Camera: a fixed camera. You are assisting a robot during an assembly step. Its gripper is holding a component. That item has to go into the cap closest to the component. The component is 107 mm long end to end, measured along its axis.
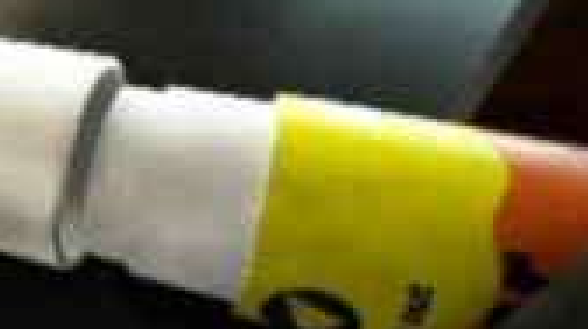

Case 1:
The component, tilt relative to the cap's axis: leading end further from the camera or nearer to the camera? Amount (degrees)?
1 deg nearer
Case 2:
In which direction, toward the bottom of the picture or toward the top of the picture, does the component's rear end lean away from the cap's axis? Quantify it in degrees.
0 deg
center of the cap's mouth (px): (95, 164)
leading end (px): (108, 169)
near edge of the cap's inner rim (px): (67, 157)
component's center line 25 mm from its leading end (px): (290, 209)
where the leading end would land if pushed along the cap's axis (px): (94, 166)
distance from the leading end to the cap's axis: 0.5 mm
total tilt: 1 deg
